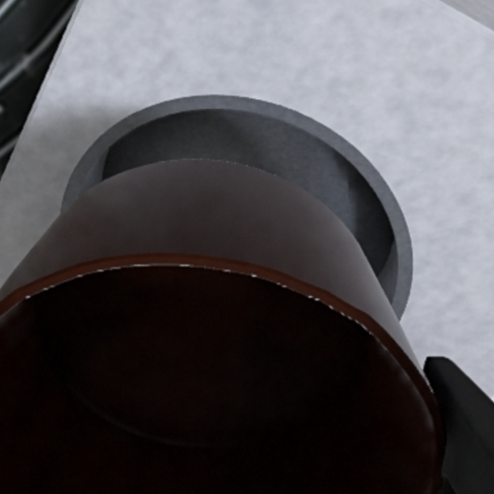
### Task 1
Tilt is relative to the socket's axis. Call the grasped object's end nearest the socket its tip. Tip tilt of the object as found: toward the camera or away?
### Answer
As found, the tip is tilted 2.2° away from the camera.

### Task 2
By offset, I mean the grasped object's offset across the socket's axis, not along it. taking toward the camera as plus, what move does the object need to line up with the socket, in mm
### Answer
-3.5 mm

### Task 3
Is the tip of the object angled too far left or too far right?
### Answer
Too far left

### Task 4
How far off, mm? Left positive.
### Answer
1.8 mm

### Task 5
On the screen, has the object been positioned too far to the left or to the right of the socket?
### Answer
It has been positioned too far to the left.

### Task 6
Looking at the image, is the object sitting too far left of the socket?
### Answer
Yes
